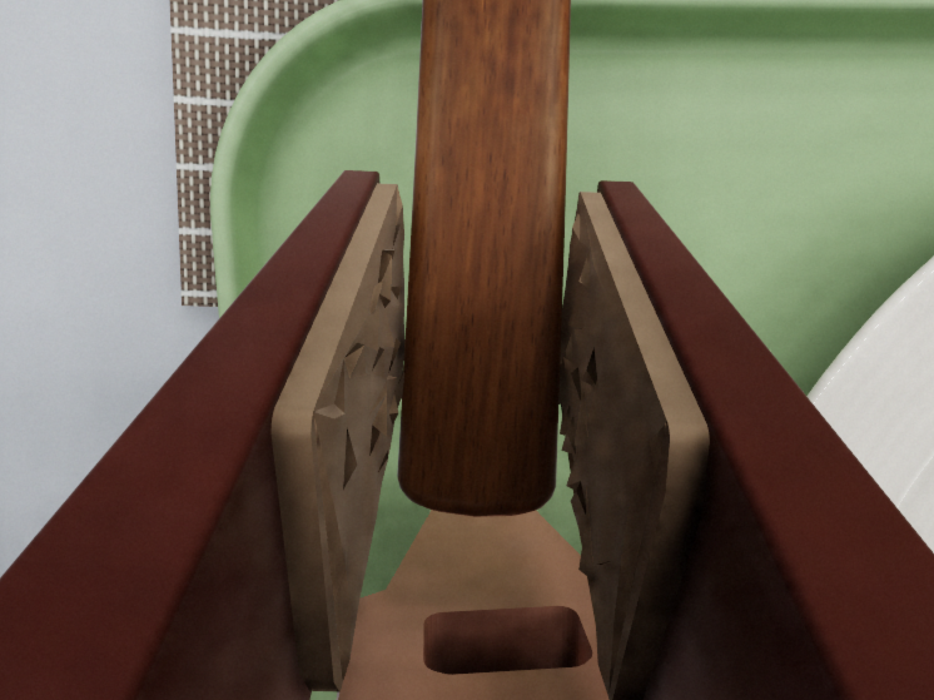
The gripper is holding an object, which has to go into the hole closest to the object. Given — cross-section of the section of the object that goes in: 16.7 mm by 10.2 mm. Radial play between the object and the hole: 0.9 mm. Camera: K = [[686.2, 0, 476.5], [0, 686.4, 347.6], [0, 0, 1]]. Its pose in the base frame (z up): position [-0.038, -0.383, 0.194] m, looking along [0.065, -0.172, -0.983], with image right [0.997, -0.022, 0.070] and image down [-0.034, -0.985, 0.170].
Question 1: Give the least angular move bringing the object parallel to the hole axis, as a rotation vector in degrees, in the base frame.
[5, 0, 4]
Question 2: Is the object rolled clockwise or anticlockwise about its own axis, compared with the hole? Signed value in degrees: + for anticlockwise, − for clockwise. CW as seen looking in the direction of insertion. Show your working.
Across its leading end, its midline runs from (411, 505) to (540, 510)
Matched to the hole, that would run from (411, 507) to (540, 509)
So it's rolled about 4° clockwise
Answer: -4
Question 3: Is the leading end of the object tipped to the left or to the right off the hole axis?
left
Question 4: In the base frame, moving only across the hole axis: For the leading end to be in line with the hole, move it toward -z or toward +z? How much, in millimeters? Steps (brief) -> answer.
Move to the right ≈ 2.9 mm, along [1.00, 0.00, 0.08]
Move away from the viewer ≈ 0.1 mm, along [0.08, 0.00, -1.00]
z: 2.9 × 0.08 + 0.1 × -1.0 = 0.1 mm
Answer: 0.1 mm +z
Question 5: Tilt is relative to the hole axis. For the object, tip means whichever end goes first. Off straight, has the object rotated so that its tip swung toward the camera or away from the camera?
Toward the camera
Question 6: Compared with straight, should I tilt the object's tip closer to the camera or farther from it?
Farther from the camera.
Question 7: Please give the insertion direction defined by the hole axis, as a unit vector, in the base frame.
[0.00, -1.00, 0.00]
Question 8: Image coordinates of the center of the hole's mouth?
(505, 637)
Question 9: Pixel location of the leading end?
(476, 508)
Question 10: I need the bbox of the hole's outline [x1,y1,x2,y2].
[422, 604, 598, 676]
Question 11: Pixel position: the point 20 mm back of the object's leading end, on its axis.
(483, 325)
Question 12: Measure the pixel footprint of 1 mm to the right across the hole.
8.8
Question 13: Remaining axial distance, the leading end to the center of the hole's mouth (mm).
15.6 mm
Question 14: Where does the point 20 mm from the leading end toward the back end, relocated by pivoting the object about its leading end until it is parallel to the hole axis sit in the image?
(472, 326)
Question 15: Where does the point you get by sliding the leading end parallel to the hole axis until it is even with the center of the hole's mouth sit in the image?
(479, 638)
